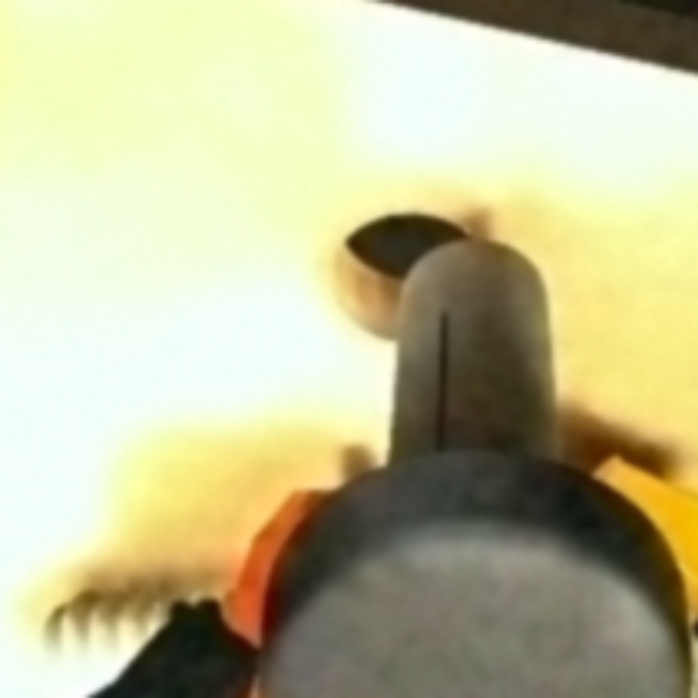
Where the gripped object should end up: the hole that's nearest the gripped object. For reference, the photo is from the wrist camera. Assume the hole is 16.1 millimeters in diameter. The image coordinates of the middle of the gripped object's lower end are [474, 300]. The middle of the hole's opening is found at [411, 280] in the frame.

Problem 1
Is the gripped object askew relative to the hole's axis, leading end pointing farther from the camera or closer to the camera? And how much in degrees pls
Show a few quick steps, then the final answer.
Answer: Leading end at [474, 300]
50 mm back along its center line: [475, 658]
If it were straight, that would be at [476, 683]
The difference has a component of 23.7 px closer to the camera
At about 9.27 px/mm, that's 23.7 / 9.27 = 2.6 mm
Its rear end leans asin(2.6 / 50) = 3° that way, so its leading end points farther from the camera
So: 3° farther
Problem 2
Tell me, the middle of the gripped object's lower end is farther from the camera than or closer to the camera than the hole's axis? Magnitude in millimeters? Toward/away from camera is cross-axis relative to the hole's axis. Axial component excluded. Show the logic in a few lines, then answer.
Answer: Leading end at [474, 300], hole at [411, 280]
Gap along the axis ≈ 9.9 mm
Pushed straight in, it lands at [474, 241]
Its miss has a component of 40.4 px closer to the camera
Scale that way ≈ 8.25 px/mm
Offset = 40.4 / 8.25 = 4.9 mm
So: 4.9 mm closer
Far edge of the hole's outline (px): [411, 345]
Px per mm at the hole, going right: 10.0
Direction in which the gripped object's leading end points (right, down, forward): [-0.01, -0.57, 0.82]
